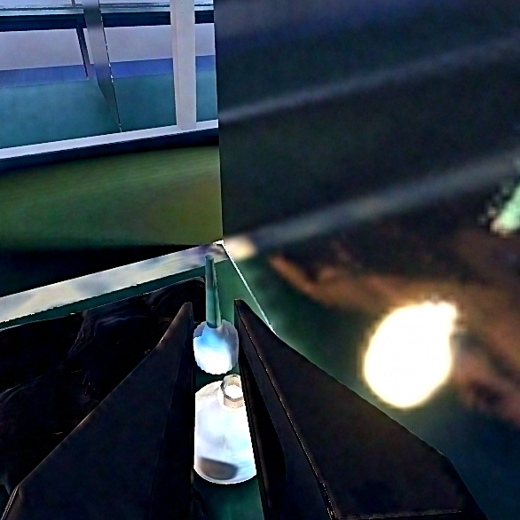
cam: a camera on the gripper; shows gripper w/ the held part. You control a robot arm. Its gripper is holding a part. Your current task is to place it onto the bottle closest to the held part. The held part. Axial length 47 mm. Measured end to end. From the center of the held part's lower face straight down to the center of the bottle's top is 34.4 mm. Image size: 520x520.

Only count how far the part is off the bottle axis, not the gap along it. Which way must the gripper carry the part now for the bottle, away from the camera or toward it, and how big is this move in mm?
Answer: Away from the camera, 4.7 mm.

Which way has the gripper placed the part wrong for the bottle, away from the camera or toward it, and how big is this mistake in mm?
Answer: Toward the camera, 4.7 mm.

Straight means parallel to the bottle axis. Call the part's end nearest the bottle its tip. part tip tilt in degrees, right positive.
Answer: 4

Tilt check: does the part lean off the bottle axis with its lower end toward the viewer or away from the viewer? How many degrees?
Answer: Toward, 1°
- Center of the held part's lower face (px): [216, 353]
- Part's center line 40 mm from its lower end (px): [210, 274]
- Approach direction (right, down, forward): [0.00, 0.77, 0.63]
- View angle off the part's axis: 31°
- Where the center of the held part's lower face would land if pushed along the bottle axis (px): [214, 395]
